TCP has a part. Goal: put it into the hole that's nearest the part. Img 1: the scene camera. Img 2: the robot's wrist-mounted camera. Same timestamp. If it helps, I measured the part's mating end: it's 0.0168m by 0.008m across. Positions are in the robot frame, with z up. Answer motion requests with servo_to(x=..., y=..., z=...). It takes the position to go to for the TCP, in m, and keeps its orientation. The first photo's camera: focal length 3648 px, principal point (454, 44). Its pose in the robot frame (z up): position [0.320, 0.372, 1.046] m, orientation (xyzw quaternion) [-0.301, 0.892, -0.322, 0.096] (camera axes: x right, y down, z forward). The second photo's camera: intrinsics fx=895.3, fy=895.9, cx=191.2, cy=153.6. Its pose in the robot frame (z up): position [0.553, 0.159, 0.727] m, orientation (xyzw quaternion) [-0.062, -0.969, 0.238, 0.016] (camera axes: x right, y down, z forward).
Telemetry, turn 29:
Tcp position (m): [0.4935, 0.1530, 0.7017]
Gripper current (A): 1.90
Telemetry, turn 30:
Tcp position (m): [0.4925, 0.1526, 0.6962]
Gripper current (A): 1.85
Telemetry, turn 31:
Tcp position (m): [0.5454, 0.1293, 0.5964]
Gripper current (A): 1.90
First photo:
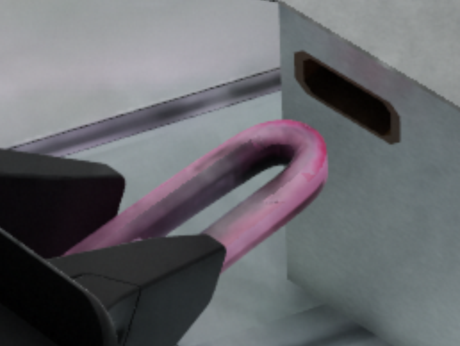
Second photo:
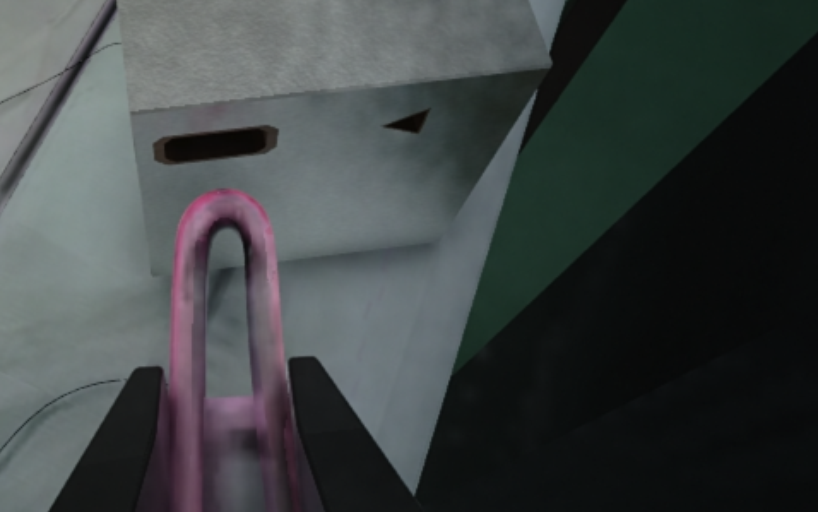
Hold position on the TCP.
servo_to(x=0.5454, y=0.1293, z=0.5964)
